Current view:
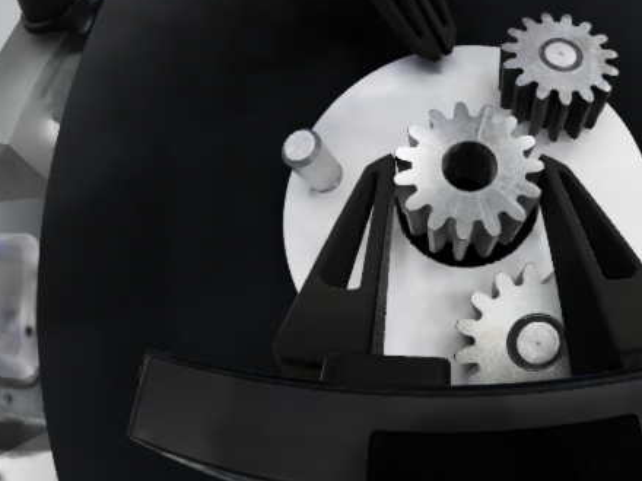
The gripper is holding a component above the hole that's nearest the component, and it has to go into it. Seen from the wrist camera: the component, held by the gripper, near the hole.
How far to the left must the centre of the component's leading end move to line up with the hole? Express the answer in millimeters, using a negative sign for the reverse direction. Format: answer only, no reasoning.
-1

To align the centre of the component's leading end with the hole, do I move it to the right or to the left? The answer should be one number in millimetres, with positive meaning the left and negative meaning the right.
-1

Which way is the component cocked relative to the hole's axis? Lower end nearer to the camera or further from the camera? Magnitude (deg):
0°

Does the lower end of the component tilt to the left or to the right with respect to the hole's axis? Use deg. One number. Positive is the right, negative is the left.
-5

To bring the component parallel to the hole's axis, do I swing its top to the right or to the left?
Left

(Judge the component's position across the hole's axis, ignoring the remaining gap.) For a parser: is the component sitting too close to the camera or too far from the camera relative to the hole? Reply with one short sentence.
It is too close to the camera.

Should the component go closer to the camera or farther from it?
Farther

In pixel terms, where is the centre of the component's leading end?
(464,198)

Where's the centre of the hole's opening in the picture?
(466,195)

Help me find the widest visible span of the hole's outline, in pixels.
143 px

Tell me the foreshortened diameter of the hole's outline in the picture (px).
133 px

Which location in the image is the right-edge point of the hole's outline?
(538,189)

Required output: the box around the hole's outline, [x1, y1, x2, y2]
[396, 132, 538, 266]

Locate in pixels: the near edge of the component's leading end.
(469,260)

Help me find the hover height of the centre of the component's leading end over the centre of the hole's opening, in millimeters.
4 mm

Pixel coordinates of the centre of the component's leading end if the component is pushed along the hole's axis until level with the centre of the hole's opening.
(464,202)
